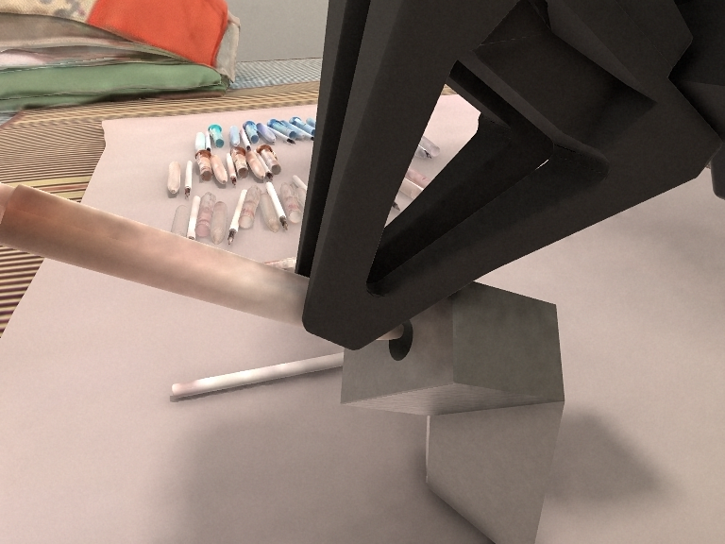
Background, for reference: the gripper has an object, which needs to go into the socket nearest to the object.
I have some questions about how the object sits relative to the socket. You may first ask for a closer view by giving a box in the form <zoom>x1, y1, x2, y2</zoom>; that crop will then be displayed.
<zoom>220, 210, 430, 420</zoom>
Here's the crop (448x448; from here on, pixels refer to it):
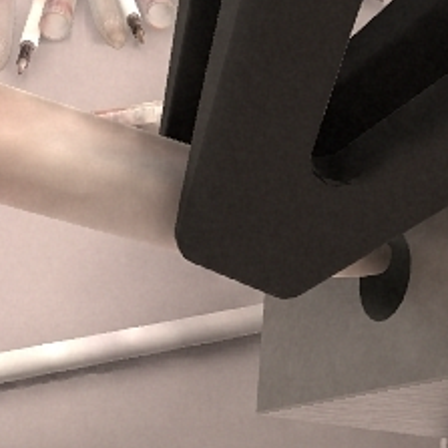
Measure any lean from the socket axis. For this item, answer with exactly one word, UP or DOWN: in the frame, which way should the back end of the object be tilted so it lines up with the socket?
DOWN
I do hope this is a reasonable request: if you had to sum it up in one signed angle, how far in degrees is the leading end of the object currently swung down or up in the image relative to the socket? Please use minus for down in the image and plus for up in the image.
-4°
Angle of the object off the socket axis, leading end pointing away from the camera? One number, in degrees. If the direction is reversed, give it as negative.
2
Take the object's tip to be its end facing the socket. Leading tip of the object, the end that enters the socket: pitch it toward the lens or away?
Toward the lens
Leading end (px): [382, 258]
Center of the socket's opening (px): [384, 274]
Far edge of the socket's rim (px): [360, 269]
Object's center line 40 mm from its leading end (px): [48, 158]
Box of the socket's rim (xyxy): [359, 227, 410, 322]
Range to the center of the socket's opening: 12.4 cm
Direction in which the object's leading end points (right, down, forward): [0.84, 0.30, 0.45]
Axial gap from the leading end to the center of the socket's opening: 0.9 mm
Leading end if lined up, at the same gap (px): [377, 273]
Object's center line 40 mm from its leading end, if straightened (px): [38, 186]
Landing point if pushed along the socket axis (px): [389, 260]
